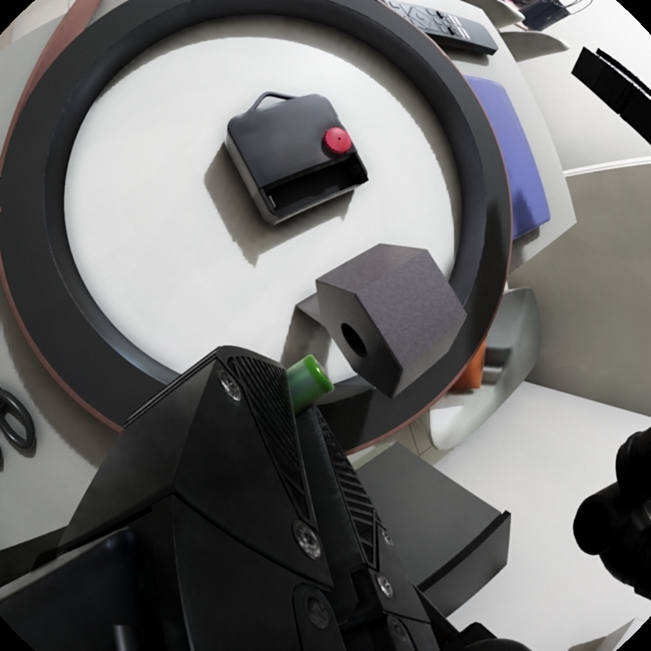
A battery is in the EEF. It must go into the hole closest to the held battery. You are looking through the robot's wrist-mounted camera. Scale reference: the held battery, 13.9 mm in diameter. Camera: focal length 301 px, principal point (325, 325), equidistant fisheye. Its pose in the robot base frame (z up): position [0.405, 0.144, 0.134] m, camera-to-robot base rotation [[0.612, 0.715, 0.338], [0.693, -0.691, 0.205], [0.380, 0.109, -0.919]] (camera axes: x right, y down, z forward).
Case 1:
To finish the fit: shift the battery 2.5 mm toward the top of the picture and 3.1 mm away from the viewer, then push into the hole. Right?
No. Swing the battery's back end 14° toward the viewer, pivoting on its leading end. Then make that move, and slide it straight in.
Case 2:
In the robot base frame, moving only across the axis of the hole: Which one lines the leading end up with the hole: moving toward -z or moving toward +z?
-z
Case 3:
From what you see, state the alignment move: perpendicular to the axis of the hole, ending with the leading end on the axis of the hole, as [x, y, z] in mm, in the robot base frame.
[-1.1, 0.2, -3.8]
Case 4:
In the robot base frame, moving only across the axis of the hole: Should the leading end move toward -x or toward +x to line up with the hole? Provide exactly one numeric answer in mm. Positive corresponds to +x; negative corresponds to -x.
-1.1
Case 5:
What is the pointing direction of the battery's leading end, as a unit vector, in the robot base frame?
[0.11, 0.97, 0.23]
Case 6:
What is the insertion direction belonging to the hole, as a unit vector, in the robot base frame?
[0.21, 0.98, 0.00]
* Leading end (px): (323, 370)
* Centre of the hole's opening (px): (353, 340)
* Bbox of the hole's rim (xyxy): [341, 322, 367, 358]
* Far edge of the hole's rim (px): (348, 344)
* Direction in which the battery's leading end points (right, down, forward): [0.82, -0.57, 0.03]
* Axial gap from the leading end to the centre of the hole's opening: 15.3 mm
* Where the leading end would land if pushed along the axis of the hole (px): (360, 345)
